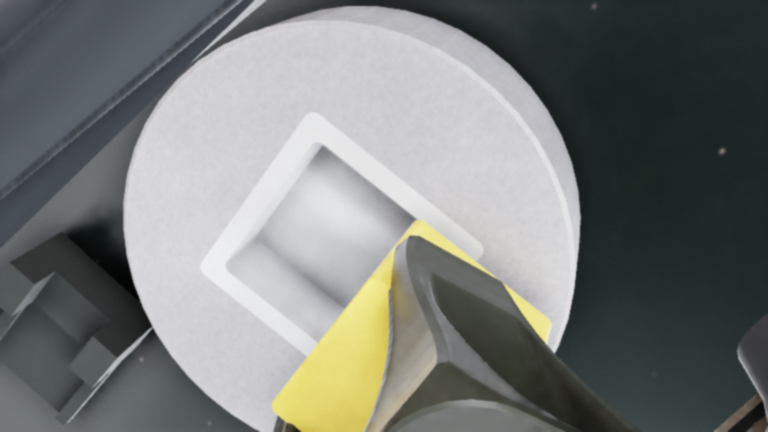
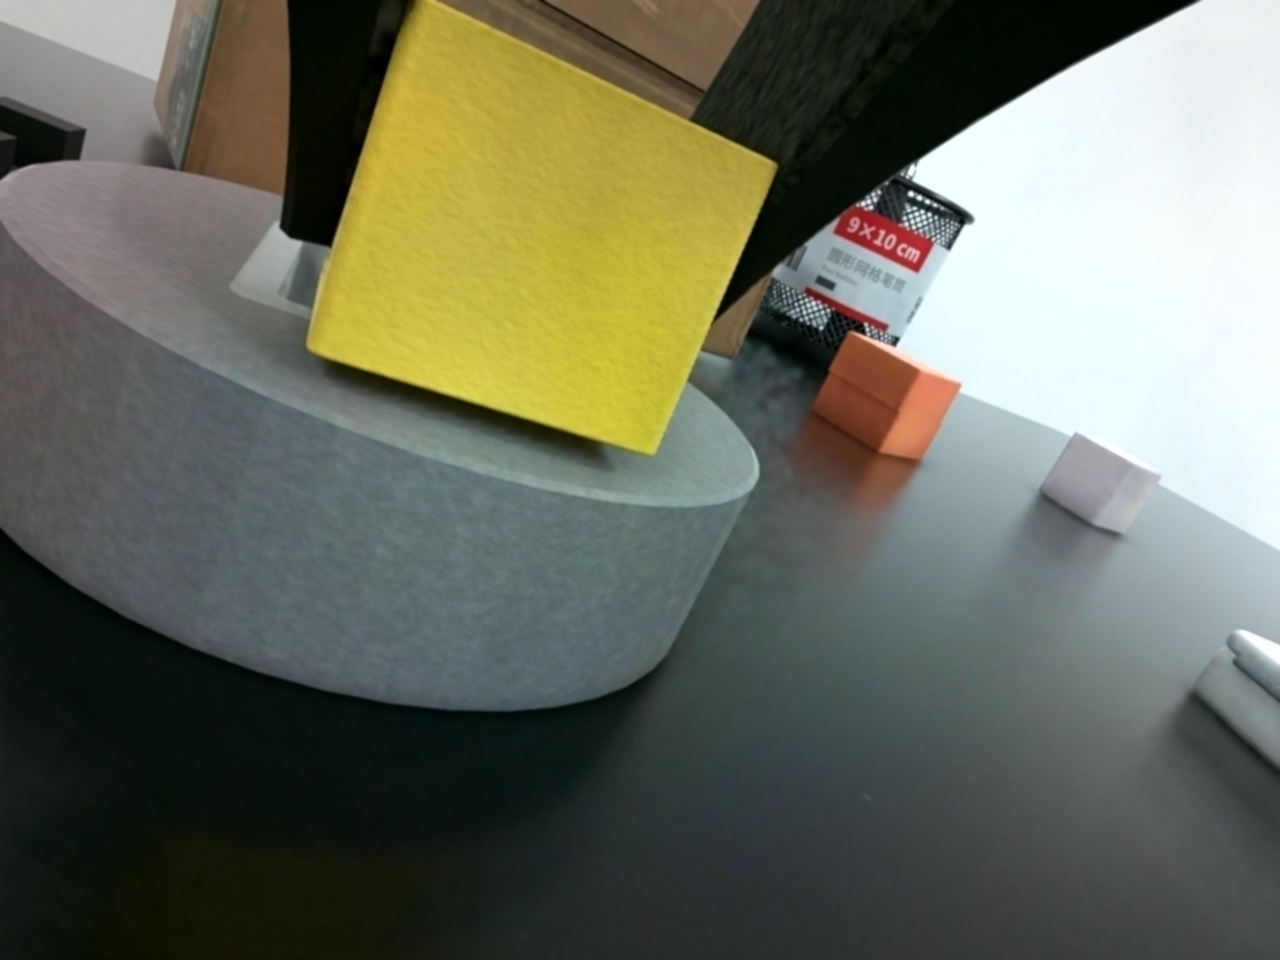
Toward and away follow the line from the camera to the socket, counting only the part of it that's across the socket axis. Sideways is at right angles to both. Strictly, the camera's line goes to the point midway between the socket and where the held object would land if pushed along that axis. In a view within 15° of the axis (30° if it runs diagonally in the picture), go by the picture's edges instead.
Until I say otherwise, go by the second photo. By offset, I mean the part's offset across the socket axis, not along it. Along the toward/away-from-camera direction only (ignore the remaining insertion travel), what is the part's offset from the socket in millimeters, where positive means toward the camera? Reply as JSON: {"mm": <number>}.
{"mm": 24}

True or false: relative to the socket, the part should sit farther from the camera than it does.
True

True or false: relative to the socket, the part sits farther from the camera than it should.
False

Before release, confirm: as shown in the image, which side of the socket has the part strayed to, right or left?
Right

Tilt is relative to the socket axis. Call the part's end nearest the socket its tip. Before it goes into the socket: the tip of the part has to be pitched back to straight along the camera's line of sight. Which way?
Away from the lens

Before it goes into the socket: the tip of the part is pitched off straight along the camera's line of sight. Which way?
Toward the lens
